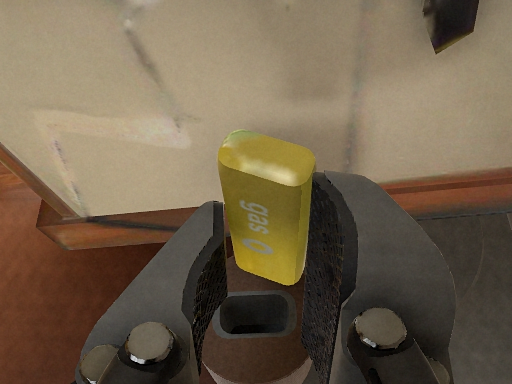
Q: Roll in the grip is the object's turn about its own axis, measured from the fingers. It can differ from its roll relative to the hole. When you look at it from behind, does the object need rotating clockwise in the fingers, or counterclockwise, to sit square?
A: counterclockwise
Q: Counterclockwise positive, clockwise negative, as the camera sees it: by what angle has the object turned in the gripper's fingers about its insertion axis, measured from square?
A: -19.9°
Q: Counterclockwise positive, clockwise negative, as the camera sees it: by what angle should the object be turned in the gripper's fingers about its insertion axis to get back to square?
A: 19.9°
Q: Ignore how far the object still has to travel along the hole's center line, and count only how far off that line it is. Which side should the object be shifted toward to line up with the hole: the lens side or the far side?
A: the lens side
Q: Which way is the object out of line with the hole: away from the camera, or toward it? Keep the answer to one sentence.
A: It is out of line away from the camera.
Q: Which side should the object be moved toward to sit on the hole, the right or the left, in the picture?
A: left
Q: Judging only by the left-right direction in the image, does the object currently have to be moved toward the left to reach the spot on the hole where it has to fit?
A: Yes
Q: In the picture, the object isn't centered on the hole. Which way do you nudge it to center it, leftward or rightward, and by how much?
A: Leftward, 6.6 mm
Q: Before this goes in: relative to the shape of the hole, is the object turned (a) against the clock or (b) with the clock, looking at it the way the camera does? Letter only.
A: b
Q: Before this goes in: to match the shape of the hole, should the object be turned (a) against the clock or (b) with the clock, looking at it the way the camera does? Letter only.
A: a
